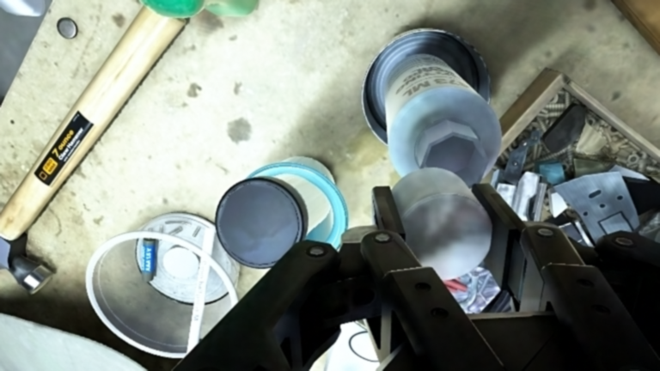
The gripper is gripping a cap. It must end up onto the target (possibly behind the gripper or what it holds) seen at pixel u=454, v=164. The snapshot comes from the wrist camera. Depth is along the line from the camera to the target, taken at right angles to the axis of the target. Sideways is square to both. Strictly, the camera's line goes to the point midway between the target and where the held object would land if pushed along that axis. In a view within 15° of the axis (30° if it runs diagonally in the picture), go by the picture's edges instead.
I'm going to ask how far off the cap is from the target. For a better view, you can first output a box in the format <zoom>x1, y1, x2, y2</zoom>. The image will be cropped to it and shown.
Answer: <zoom>350, 120, 530, 300</zoom>
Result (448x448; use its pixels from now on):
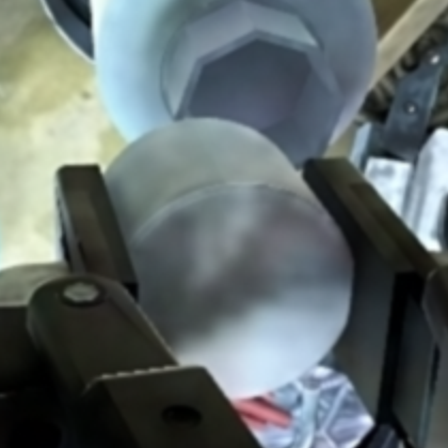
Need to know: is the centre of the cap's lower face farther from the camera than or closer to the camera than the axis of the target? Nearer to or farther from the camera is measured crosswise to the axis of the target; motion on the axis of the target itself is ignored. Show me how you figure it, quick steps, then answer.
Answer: Leading end at (194, 217), target at (259, 110)
Gap along the axis ≈ 17.7 mm
Pushed straight on, it lands at (184, 173)
Its miss has a component of 36.1 px farther from the camera
Scale that way ≈ 5.68 px/mm
Offset = 36.1 / 5.68 = 6.4 mm
So: Farther
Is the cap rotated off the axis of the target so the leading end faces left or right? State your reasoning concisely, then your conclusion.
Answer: Leading end at (194, 217)
20 mm back along its center line: (224, 278)
If it were straight, that would be at (209, 279)
The difference has a component of 14.3 px right
At about 7.49 px/mm, that's 14.3 / 7.49 = 1.9 mm
Its back end leans asin(1.9 / 20) = 5° that way, so its leading end points left
So: Left
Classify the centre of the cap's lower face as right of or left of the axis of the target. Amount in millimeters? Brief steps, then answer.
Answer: Leading end at (194, 217), target at (259, 110)
Gap along the axis ≈ 17.7 mm
Pushed straight on, it lands at (184, 173)
Its miss has a component of 90.9 px left
Scale that way ≈ 6.26 px/mm
Offset = 90.9 / 6.26 = 14.5 mm
So: 14.5 mm left
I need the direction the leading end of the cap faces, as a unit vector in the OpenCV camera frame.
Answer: [0.00, -0.37, 0.93]
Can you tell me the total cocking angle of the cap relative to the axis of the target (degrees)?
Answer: 6
